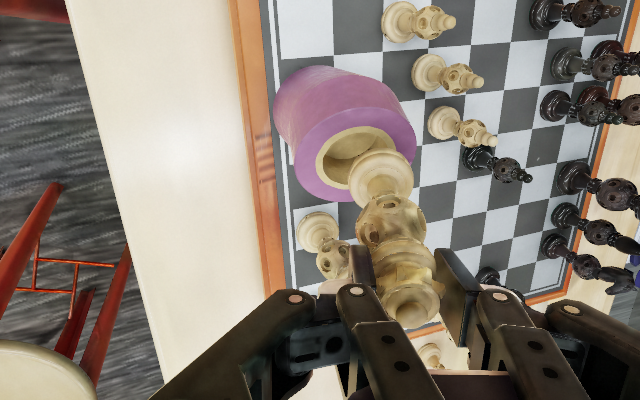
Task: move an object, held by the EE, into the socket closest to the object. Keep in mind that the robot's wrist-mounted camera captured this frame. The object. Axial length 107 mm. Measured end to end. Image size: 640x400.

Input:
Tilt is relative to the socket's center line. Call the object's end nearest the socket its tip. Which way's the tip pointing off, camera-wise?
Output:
Away from the camera.

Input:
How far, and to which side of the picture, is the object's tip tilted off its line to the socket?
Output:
2° to the right

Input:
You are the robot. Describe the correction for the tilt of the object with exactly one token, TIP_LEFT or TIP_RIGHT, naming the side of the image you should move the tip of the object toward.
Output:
TIP_LEFT

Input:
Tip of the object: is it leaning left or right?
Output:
Right.

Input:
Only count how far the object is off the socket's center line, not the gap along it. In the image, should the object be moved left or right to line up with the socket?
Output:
Left

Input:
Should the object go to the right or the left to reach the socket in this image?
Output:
The left
